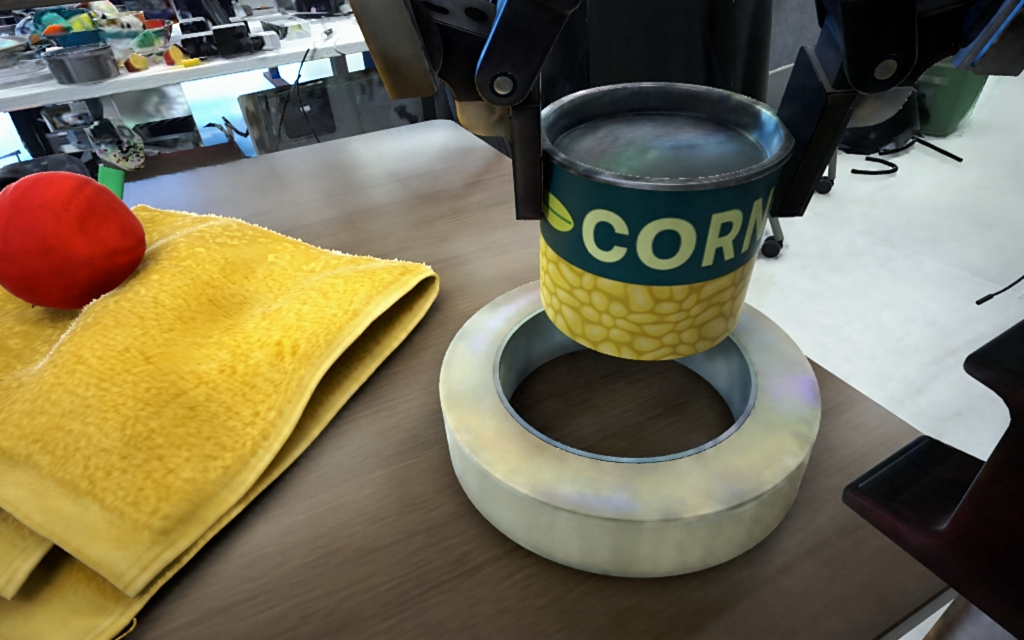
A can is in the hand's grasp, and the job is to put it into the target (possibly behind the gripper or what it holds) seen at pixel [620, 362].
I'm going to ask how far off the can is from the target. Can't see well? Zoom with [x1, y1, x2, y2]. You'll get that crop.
[260, 70, 770, 580]
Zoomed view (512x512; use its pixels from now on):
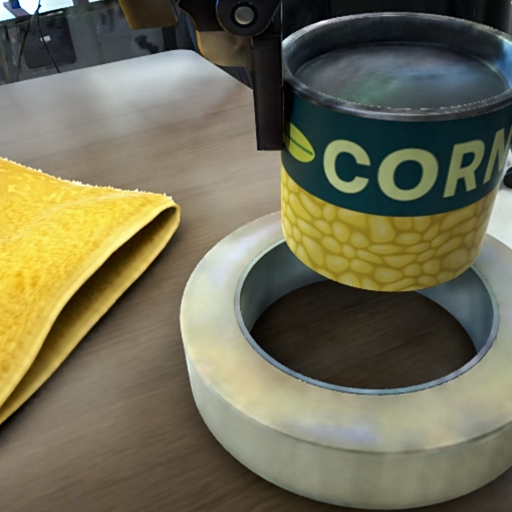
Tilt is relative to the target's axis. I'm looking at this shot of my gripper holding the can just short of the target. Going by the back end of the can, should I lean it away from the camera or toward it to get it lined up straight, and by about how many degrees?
Away from the camera, 4°
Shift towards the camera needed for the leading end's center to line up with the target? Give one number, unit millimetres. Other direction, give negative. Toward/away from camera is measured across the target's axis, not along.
+20.6
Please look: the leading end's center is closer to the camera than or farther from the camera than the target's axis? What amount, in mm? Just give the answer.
20.6 mm farther
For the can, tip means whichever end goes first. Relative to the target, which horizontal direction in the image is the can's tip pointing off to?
Left
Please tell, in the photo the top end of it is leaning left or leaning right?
right
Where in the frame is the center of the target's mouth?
[362, 293]
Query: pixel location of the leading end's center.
[379, 224]
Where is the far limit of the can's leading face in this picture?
[383, 171]
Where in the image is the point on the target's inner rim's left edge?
[241, 283]
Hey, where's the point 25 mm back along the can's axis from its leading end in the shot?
[388, 157]
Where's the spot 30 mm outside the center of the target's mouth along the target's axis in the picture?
[367, 211]
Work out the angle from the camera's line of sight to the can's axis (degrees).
52
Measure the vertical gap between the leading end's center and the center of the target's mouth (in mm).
12.7
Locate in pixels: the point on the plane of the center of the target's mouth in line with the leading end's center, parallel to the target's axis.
[377, 255]
